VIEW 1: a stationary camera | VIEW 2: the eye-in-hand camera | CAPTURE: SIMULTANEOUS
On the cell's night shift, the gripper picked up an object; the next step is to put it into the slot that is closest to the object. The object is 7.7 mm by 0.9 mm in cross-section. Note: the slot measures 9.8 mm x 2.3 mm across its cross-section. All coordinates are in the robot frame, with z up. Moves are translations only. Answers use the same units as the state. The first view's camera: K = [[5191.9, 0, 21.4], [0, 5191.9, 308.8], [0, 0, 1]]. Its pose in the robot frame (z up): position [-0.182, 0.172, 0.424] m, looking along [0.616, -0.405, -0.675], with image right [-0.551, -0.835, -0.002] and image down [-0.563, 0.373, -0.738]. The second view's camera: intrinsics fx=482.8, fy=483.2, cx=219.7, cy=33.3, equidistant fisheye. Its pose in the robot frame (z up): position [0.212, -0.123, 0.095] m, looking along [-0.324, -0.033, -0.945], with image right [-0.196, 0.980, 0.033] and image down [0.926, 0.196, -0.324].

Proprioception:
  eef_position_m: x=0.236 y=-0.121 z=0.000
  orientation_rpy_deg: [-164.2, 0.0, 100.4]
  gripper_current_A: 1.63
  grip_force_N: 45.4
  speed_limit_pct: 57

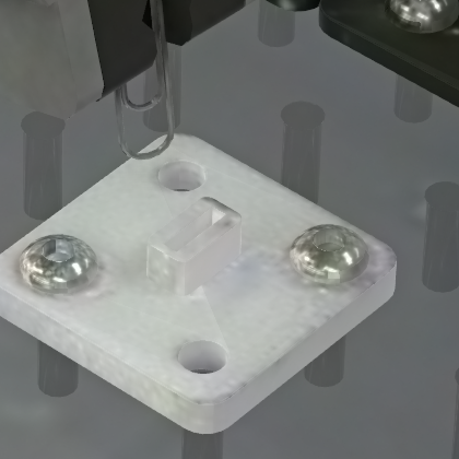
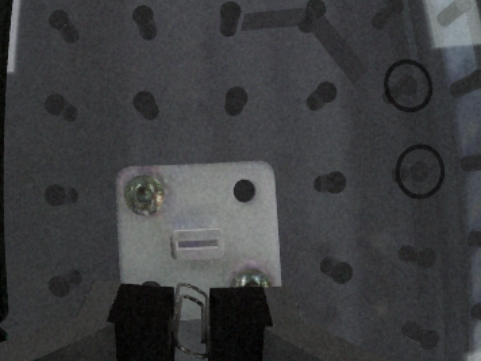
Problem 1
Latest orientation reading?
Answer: [-164.2, 0.0, 100.4]
